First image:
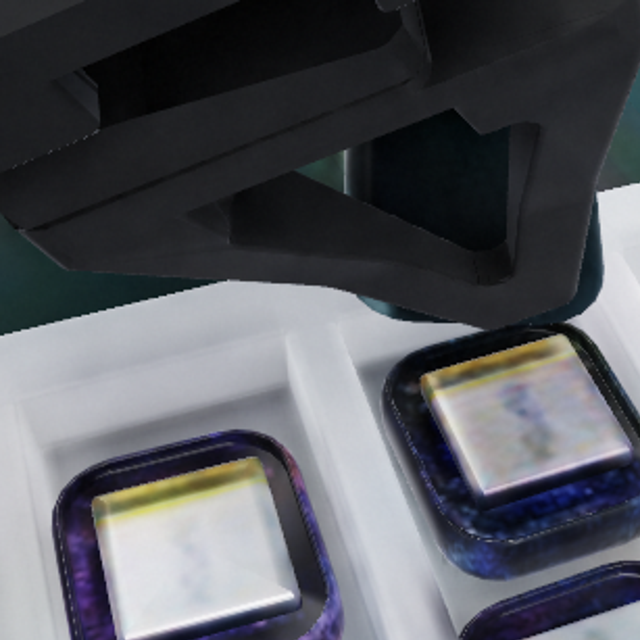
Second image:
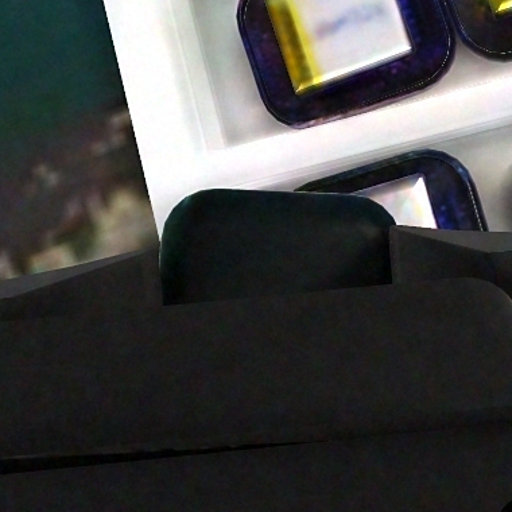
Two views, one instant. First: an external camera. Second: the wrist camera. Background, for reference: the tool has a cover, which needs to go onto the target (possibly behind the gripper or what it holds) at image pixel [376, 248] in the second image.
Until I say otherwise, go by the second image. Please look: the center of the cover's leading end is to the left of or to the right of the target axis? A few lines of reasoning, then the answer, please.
Leading end at (279, 292), target at (376, 248)
Gap along the axis ≈ 32.2 mm
Pushed straight on, it lands at (315, 274)
Its miss has a component of 61.0 px to the left
Scale that way ≈ 4.41 px/mm
Offset = 61.0 / 4.41 = 13.8 mm
Answer: left
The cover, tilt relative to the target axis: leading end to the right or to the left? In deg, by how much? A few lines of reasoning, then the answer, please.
Leading end at (279, 292)
10 mm back along its center line: (277, 294)
If it were straight, that would be at (265, 299)
The difference has a component of 11.6 px to the right
At about 5.41 px/mm, that's 11.6 / 5.41 = 2.1 mm
Its rear end leans asin(2.1 / 10) = 12° that way, so its leading end points to the left
Answer: left, 12°
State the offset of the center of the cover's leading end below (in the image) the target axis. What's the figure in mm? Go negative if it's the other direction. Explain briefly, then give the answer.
Leading end at (279, 292), target at (376, 248)
Gap along the axis ≈ 32.2 mm
Pushed straight on, it lands at (315, 274)
Its miss has a component of 27.2 px toward the bottom of the picture
Scale that way ≈ 4.51 px/mm
Offset = 27.2 / 4.51 = 6.0 mm
Answer: 6.0
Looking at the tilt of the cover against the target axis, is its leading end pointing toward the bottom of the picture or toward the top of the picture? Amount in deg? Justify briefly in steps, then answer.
Leading end at (279, 292)
10 mm back along its center line: (277, 294)
If it were straight, that would be at (265, 299)
The difference has a component of 5.3 px toward the top of the picture
At about 5.63 px/mm, that's 5.3 / 5.63 = 0.9 mm
Its rear end leans asin(0.9 / 10) = 5° that way, so its leading end points toward the bottom of the picture
Answer: down, 5°
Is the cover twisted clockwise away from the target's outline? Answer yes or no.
Yes
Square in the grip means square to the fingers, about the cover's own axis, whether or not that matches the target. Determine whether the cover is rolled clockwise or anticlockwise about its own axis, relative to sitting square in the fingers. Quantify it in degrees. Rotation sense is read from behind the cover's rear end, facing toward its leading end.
clockwise, 8°
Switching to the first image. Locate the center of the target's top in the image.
(524, 407)
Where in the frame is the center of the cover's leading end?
(472, 199)
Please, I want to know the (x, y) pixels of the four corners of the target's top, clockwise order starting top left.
(416, 371), (565, 328), (636, 445), (478, 495)
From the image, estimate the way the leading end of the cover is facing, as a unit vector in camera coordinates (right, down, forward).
[-0.12, 0.50, 0.86]
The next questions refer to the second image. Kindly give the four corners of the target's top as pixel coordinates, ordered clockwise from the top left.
(298, 207), (422, 171), (457, 290), (331, 324)
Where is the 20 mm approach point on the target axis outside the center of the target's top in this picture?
(361, 256)
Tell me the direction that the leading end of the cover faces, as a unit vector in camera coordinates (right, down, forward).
[-0.02, 0.15, 0.99]
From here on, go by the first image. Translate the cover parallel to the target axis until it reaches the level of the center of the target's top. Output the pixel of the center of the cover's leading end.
(481, 351)
